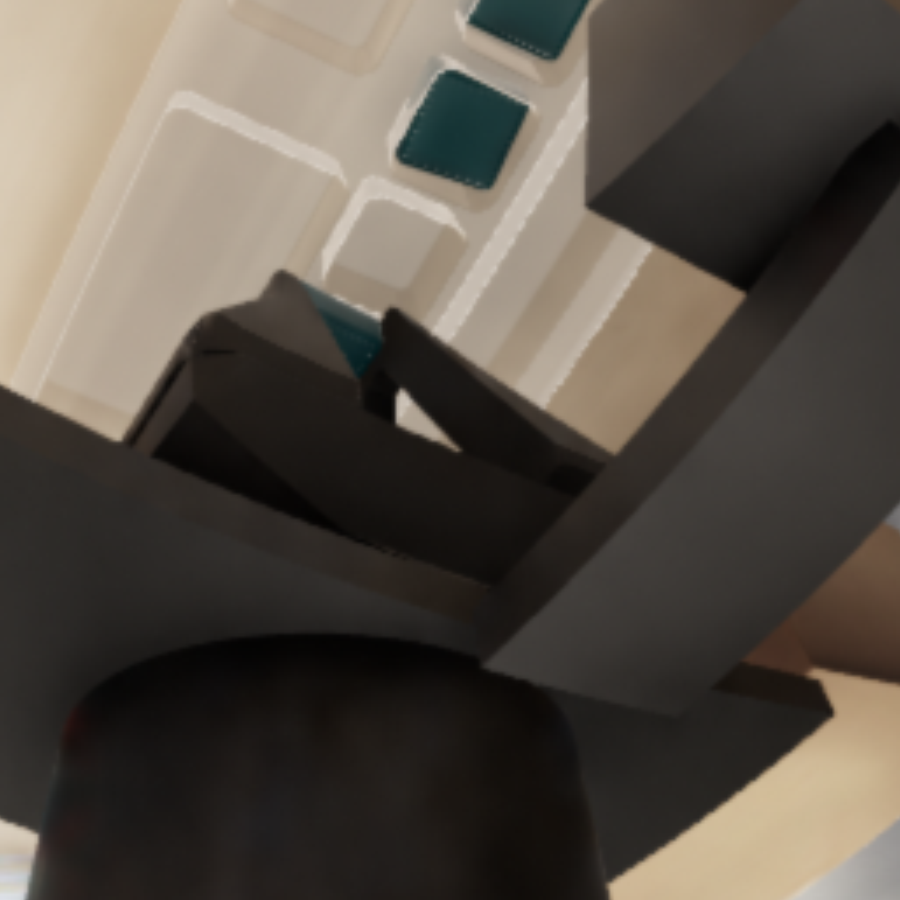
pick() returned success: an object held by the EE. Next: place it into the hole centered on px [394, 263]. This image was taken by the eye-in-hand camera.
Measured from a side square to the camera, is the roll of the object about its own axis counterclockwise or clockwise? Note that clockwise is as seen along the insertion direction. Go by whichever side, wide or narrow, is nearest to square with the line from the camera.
clockwise
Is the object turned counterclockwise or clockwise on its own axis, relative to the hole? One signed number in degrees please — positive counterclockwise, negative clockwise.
-3
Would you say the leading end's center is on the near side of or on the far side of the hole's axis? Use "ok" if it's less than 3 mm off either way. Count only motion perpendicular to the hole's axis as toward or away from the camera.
far side
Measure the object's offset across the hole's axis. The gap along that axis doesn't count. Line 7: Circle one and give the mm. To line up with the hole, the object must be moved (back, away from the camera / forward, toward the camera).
Forward, toward the camera, 10.6 mm
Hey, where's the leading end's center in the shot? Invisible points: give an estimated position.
[312, 334]
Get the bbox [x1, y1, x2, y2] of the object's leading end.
[241, 271, 385, 391]
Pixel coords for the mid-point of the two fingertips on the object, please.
[324, 315]
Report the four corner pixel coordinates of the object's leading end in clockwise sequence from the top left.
[292, 271], [385, 318], [331, 391], [241, 348]
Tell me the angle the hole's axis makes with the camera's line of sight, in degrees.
29
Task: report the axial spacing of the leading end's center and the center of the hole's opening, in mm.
3.6
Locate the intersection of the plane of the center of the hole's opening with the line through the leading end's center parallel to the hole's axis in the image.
[311, 324]
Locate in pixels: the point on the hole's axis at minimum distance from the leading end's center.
[396, 272]
